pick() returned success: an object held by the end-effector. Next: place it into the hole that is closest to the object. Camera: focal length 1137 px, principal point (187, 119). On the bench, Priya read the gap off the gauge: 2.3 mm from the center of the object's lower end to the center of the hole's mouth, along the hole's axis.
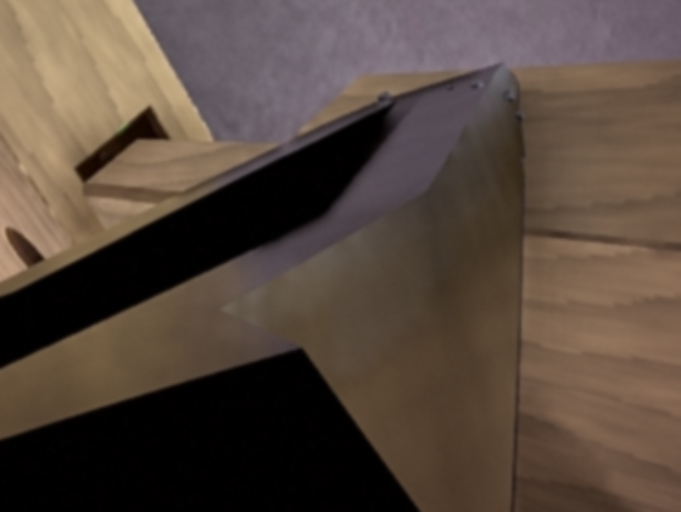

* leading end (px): (156, 238)
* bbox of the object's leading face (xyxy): [74, 134, 231, 340]
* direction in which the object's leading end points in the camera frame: [-0.54, 0.00, 0.84]
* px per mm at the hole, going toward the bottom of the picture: 8.6
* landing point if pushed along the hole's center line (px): (145, 235)
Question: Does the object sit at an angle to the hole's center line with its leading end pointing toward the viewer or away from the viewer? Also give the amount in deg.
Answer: 1° away
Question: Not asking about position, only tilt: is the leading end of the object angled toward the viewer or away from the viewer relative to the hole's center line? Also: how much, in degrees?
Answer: 1° away
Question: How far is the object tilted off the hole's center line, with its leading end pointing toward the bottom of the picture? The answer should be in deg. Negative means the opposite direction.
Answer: 2
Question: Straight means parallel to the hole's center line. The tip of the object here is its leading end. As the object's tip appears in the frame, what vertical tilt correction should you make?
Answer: Tip tilted up
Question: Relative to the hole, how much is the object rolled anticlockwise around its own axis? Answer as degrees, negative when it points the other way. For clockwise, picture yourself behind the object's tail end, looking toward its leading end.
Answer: -1
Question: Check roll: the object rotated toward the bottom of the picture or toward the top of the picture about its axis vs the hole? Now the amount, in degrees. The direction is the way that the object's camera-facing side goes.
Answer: 1° up
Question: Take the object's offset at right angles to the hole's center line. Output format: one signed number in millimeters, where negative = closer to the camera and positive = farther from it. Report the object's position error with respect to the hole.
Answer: -2.0
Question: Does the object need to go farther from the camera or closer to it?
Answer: Farther from the camera, by 2.0 mm.
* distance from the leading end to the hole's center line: 3.2 mm
